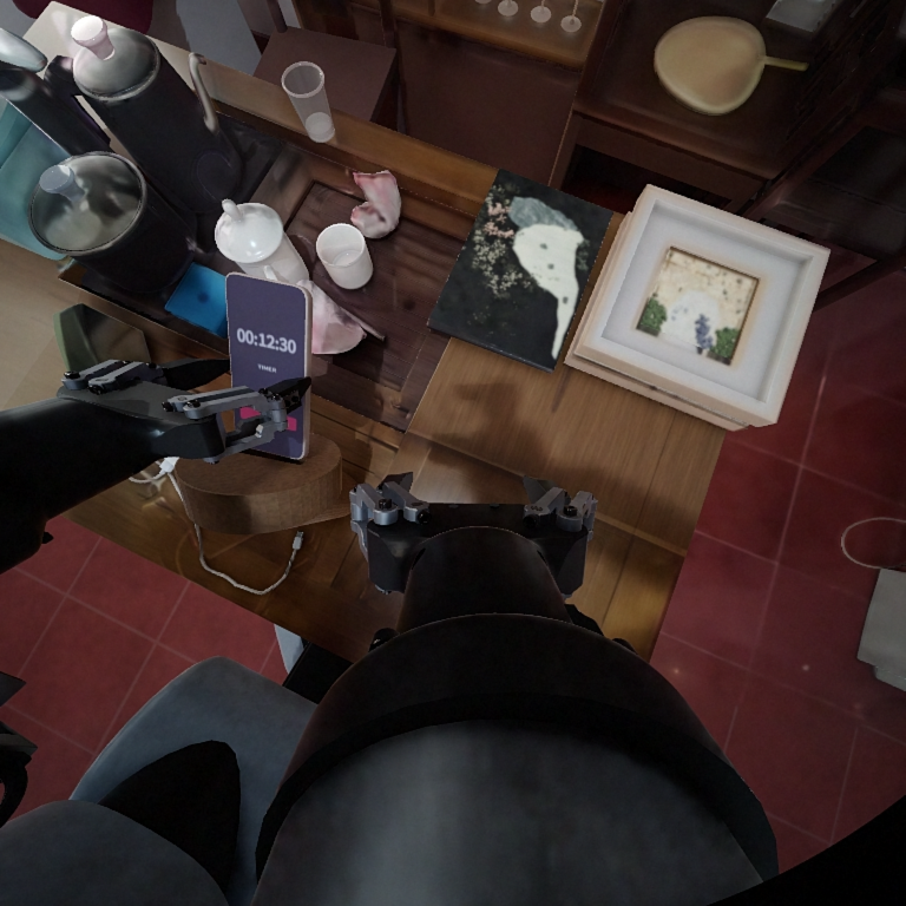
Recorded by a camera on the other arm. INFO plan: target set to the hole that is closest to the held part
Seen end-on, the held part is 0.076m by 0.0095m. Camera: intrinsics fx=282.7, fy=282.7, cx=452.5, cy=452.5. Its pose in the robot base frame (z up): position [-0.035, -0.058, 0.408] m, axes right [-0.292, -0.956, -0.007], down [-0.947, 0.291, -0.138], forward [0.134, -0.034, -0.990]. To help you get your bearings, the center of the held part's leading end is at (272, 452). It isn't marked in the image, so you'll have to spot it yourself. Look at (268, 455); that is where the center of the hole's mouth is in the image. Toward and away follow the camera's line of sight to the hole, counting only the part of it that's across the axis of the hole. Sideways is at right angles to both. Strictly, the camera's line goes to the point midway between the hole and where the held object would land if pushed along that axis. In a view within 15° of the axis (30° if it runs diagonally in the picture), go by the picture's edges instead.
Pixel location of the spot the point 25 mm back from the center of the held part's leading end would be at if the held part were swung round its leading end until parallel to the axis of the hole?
(269, 430)

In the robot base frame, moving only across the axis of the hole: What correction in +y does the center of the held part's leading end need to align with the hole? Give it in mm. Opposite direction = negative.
4.4

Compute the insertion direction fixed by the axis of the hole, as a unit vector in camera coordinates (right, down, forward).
[-0.16, 0.89, 0.42]

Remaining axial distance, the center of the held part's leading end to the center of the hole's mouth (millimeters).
3.8 mm

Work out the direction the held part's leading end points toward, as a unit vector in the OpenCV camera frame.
[-0.20, 0.92, 0.34]

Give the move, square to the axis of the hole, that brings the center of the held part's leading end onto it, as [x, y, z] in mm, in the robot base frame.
[2.4, 4.4, 0.0]

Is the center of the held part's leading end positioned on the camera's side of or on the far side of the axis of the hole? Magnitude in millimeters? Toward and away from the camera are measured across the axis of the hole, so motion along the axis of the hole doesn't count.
Can't tell exactly from this view: somewhere between 6.0 mm to the camera's side and 6.0 mm to the far side. I'd look again from closer, or from another side.

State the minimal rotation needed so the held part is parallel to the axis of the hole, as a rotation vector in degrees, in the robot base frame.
[-3, -4, 1]

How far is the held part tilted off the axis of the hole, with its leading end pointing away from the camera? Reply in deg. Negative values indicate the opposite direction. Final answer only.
-3

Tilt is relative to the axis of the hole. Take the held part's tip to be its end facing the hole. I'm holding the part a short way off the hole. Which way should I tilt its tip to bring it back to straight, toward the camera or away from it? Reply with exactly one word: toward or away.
away

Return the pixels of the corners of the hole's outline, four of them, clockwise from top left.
(227, 450), (237, 445), (307, 460), (300, 465)

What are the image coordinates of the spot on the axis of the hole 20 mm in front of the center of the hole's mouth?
(266, 437)

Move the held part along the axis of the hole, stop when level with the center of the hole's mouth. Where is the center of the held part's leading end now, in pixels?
(272, 456)

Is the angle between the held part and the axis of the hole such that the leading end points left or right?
Left

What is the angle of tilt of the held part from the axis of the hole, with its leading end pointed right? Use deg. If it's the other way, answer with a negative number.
-4

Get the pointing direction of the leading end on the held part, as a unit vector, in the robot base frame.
[-0.77, 0.44, -0.46]
